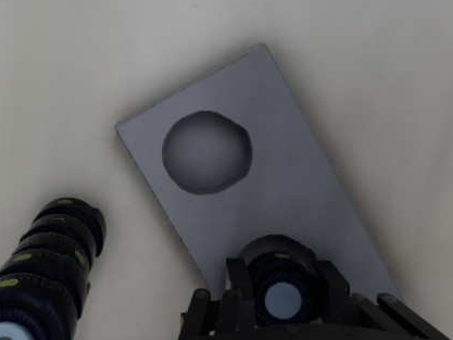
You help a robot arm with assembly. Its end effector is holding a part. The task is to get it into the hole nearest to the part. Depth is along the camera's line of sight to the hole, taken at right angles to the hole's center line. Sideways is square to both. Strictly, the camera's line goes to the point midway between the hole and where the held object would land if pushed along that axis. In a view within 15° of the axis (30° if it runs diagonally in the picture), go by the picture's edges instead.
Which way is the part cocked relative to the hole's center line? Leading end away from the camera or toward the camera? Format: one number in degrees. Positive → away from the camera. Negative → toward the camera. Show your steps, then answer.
Leading end at (278, 286)
10 mm back along its center line: (284, 298)
If it were straight, that would be at (284, 301)
The difference has a component of 3.1 px toward the camera
At about 2.42 px/mm, that's 3.1 / 2.42 = 1.3 mm
Its tail end leans asin(1.3 / 10) = 7° that way, so its leading end points away from the camera
Final answer: 7
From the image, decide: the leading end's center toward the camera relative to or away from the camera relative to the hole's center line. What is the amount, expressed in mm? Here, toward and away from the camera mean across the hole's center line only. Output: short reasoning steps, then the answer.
Leading end at (278, 286), hole at (276, 274)
Gap along the axis ≈ 3.3 mm
Pushed straight in, it lands at (276, 281)
Its miss has a component of 7.3 px away from the camera
Scale that way ≈ 2.26 px/mm
Offset = 7.3 / 2.26 = 3.2 mm
Final answer: away, 3.2 mm
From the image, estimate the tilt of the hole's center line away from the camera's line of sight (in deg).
33°
